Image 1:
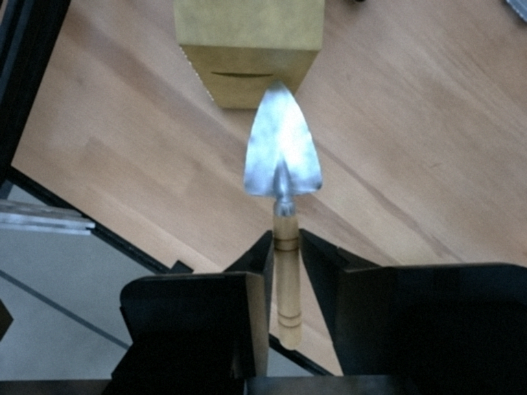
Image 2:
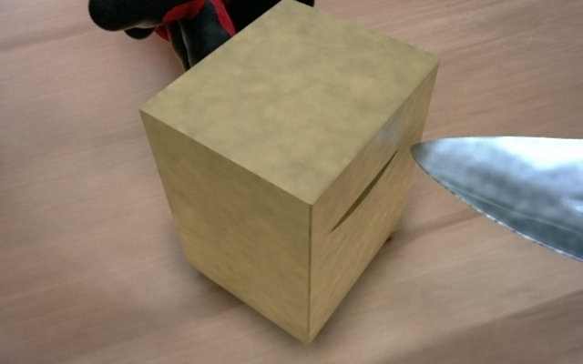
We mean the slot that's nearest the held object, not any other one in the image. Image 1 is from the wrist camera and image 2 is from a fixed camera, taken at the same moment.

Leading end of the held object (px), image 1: (277, 79)
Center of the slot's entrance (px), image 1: (242, 75)
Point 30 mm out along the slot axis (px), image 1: (243, 125)
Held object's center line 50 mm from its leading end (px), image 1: (281, 159)
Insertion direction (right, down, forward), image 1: [0.00, -0.98, -0.19]
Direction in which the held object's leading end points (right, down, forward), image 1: [-0.06, -1.00, -0.07]
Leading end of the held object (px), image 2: (410, 147)
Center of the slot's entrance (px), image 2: (365, 193)
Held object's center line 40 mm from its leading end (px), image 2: (542, 189)
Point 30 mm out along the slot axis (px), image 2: (456, 241)
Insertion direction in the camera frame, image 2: [-0.81, -0.44, 0.39]
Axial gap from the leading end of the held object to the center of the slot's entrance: 3.2 mm
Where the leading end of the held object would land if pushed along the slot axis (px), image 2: (401, 143)
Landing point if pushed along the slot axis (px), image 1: (277, 73)

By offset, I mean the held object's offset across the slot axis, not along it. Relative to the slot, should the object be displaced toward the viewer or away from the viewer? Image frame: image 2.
Toward the viewer

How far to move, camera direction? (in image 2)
11.2 mm toward the camera.

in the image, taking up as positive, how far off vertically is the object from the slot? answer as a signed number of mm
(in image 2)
+19.1 mm

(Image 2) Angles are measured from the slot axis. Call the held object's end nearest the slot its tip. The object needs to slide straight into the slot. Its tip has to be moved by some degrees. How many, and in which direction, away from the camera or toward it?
4 degrees, toward the camera.

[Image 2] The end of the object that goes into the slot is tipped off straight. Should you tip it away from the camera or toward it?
toward

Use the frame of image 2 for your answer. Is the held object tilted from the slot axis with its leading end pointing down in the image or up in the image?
Down

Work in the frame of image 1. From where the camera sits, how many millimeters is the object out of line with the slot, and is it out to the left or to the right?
21.9 mm, to the right

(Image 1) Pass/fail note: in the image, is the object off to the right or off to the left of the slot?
Off to the right
